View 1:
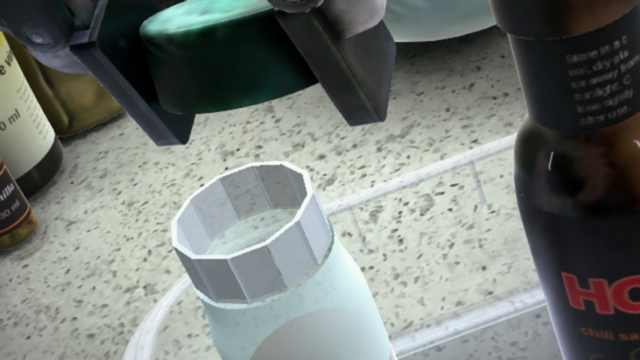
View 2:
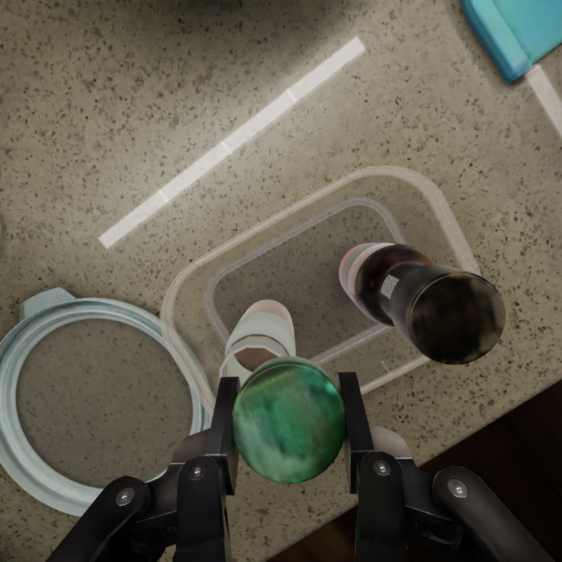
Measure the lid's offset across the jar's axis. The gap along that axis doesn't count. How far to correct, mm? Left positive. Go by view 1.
15.1 mm
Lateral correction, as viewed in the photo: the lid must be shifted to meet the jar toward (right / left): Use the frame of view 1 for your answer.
Left
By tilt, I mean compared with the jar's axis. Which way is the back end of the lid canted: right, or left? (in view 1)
It's canted right.
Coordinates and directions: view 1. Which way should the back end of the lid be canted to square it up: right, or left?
It should be canted left.
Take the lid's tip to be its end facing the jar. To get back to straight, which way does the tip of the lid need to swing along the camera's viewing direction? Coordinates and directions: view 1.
Away from the camera
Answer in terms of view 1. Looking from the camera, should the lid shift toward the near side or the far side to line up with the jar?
Far side
